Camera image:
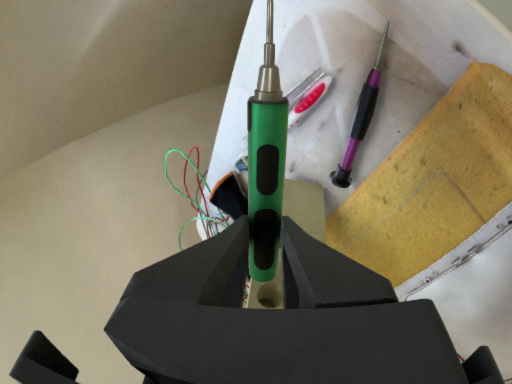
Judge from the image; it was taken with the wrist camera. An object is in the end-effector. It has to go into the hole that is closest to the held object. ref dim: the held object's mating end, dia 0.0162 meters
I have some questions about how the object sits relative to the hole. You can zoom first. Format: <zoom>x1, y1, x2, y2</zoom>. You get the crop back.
<zoom>170, 190, 340, 360</zoom>
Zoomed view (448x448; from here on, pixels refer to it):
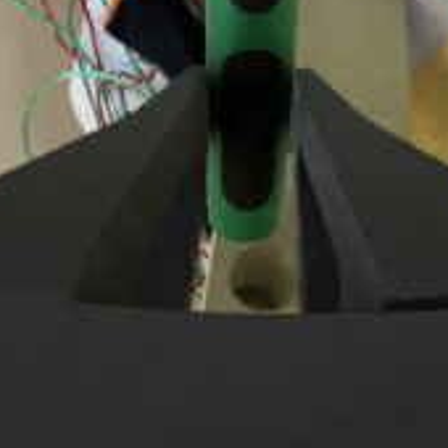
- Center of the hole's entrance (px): (264, 277)
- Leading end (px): (244, 217)
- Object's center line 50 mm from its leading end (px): (251, 25)
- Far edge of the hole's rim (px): (274, 246)
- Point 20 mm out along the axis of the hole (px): (277, 246)
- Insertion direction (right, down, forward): [-0.09, 0.69, 0.72]
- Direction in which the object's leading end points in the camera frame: [-0.01, 0.86, 0.52]
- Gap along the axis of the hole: 29.7 mm
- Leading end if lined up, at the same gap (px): (284, 228)
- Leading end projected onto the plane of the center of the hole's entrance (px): (231, 268)

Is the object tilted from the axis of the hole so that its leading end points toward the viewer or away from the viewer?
Toward

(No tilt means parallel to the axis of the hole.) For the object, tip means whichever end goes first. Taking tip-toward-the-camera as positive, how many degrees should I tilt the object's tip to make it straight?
-13 degrees

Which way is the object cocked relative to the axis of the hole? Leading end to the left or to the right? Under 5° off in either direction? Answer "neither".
Right

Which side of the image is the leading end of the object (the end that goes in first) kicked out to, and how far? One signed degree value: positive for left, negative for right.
-9°
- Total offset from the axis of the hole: 9.0 mm
